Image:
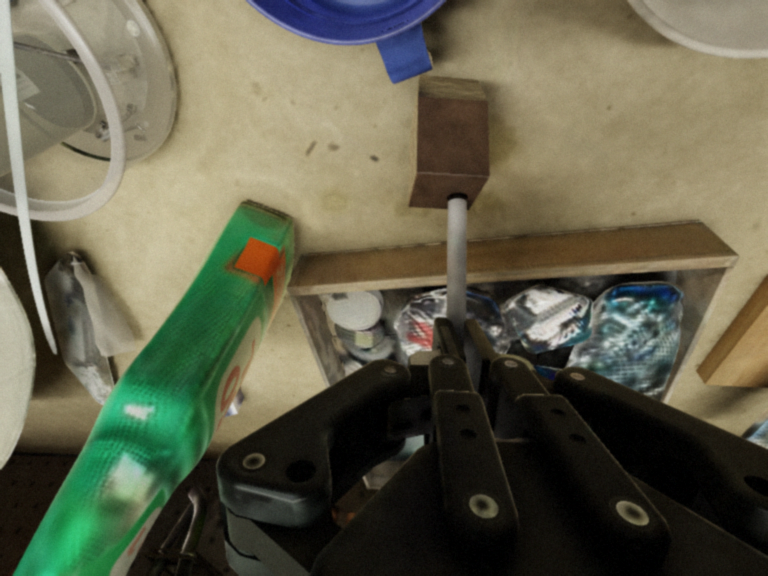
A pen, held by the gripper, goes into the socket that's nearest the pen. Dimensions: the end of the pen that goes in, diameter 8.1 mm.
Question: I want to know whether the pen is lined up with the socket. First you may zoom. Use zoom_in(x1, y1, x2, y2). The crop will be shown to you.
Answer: zoom_in(420, 170, 520, 270)
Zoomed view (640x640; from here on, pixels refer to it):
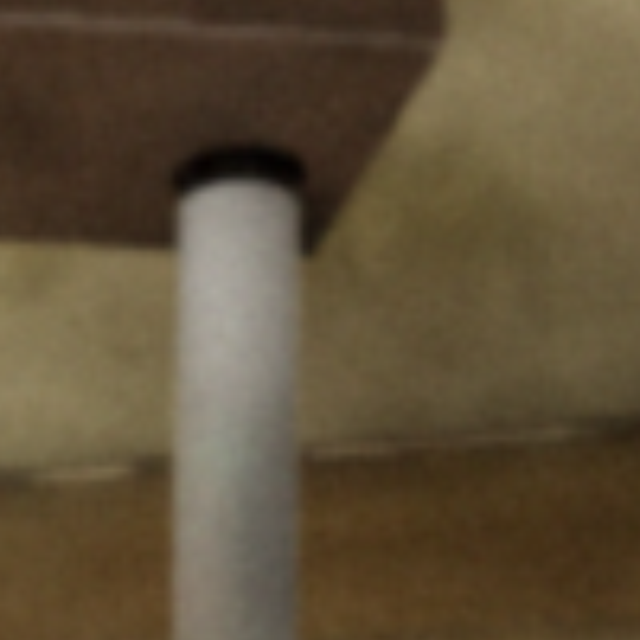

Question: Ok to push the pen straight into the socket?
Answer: Not yet. Swing the pen's rear end 2° closer to the camera, pivoting on its leading end. Then guide it straight in.

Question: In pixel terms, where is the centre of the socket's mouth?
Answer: (238, 175)

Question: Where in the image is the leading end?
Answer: (238, 189)

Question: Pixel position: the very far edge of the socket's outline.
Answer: (238, 204)

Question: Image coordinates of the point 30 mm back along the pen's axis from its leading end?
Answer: (234, 613)

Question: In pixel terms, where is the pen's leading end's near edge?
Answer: (238, 164)

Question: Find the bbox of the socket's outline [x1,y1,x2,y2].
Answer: [172, 145, 305, 204]

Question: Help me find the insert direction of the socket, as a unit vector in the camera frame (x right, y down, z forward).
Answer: [0.04, -0.97, 0.22]

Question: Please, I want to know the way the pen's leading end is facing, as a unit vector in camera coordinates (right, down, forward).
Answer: [0.04, -0.98, 0.19]

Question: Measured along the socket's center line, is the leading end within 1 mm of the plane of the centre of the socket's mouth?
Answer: Yes

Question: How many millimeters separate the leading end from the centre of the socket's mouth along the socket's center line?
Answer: 0.8 mm

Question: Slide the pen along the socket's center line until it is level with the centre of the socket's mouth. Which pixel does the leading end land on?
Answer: (238, 178)

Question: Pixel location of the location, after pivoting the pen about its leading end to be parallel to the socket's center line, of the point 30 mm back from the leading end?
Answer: (240, 609)
